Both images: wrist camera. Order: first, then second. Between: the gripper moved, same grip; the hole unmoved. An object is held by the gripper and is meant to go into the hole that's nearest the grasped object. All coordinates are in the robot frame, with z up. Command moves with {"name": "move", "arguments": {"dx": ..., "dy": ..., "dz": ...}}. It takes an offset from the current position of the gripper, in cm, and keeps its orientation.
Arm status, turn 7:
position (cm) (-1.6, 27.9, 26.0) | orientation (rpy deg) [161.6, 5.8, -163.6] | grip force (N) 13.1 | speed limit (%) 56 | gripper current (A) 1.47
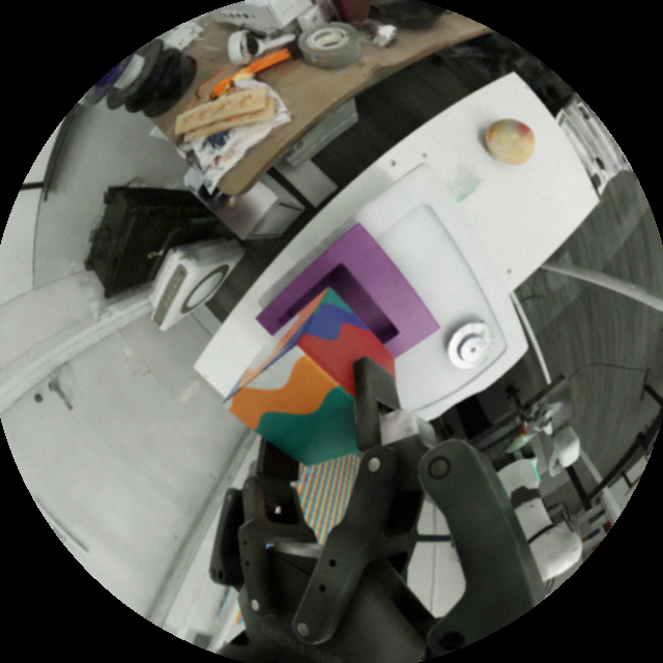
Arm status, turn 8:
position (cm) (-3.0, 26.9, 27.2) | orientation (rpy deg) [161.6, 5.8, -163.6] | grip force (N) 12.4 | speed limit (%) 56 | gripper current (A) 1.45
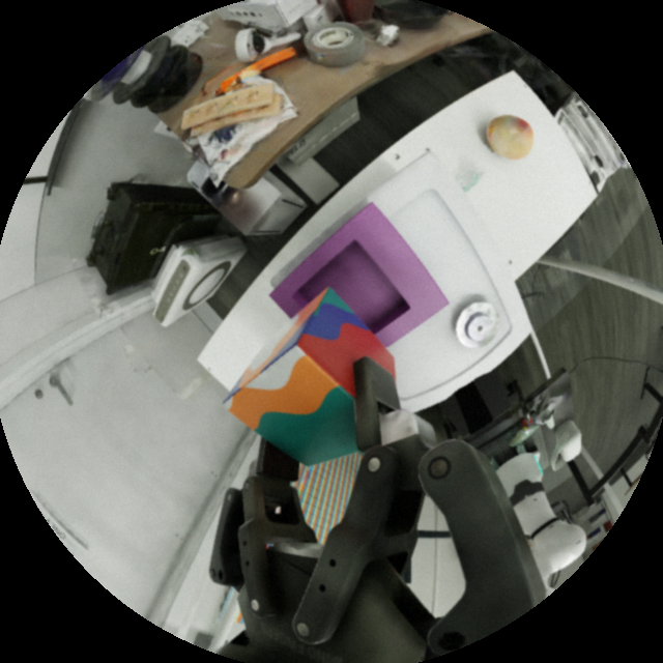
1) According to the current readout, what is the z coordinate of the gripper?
27.2
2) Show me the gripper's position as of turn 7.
(-1.6, 27.9, 26.0)
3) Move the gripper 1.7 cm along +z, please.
{"name": "move", "arguments": {"dx": 0.0, "dy": 0.0, "dz": 1.7}}
